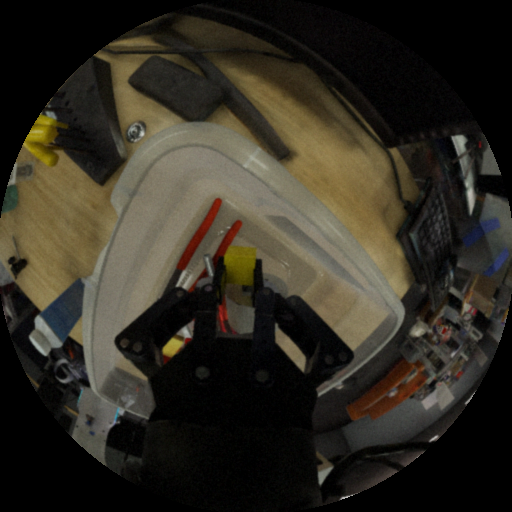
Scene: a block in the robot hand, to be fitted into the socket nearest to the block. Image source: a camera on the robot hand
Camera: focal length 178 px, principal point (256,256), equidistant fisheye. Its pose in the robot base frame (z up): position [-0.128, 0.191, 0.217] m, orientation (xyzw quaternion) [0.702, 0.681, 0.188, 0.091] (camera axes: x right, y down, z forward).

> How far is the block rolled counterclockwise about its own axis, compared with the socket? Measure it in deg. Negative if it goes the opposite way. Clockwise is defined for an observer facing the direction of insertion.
-7
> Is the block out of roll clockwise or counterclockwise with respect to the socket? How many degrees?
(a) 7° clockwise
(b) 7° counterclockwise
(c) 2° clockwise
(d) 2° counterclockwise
a
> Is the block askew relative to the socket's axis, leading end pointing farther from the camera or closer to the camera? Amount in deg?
1° closer
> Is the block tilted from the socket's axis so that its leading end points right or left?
left
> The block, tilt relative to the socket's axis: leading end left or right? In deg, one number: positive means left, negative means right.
+5
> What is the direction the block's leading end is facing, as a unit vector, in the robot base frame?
[1.00, -0.09, 0.01]
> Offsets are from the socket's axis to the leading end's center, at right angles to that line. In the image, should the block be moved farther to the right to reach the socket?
Yes
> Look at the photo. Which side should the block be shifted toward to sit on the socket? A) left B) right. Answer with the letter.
B
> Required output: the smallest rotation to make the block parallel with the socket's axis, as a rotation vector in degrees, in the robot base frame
[0, 0, 5]
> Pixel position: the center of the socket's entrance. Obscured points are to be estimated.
(256,287)
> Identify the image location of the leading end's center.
(239,277)
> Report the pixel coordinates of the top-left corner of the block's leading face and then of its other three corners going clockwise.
(228,269), (254,272), (253,286), (223,283)
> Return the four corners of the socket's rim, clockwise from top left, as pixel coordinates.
(241,280), (268,279), (272,294), (242,296)
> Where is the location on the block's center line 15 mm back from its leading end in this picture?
(240,262)
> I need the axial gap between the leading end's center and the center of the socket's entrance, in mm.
10.5
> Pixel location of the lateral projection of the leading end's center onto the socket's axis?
(256,277)
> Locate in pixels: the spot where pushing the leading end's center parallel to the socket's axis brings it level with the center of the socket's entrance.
(240,287)
